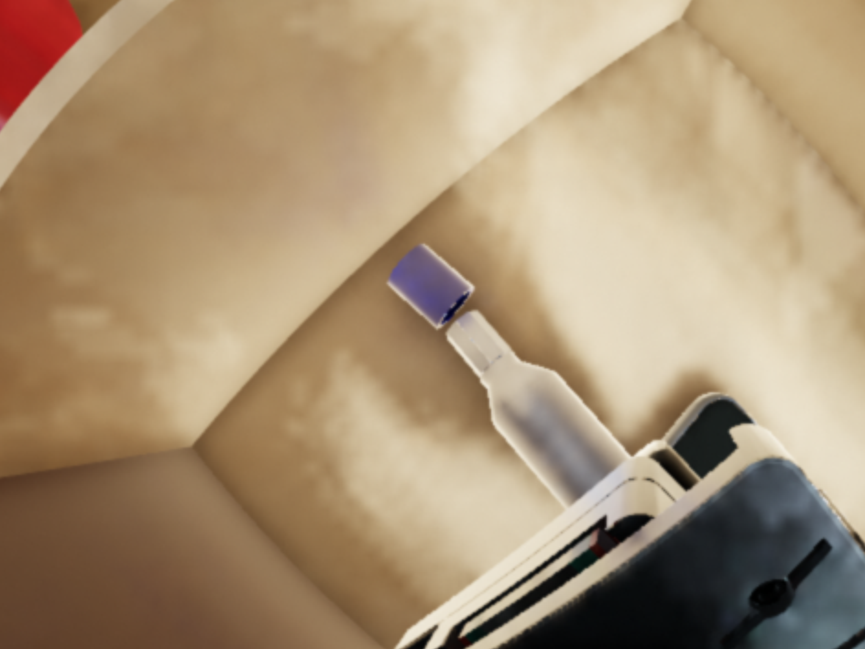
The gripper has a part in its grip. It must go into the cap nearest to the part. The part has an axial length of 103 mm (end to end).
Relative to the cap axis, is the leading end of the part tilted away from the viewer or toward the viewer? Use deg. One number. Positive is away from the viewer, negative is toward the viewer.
15
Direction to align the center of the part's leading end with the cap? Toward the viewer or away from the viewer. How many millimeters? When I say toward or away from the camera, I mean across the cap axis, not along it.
Hard to tell from this view: probably between 13.0 mm toward and 5.0 mm away. A closer look or another angle would help.
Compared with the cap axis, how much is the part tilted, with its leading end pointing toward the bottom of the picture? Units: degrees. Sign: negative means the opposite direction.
-7
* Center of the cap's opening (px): [455, 307]
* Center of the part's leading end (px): [462, 324]
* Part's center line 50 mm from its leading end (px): [561, 439]
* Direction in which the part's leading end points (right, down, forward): [-0.64, -0.73, 0.22]
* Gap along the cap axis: 4.8 mm
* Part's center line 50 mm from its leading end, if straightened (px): [573, 423]
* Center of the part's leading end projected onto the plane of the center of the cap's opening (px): [451, 315]
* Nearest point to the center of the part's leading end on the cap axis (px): [466, 317]
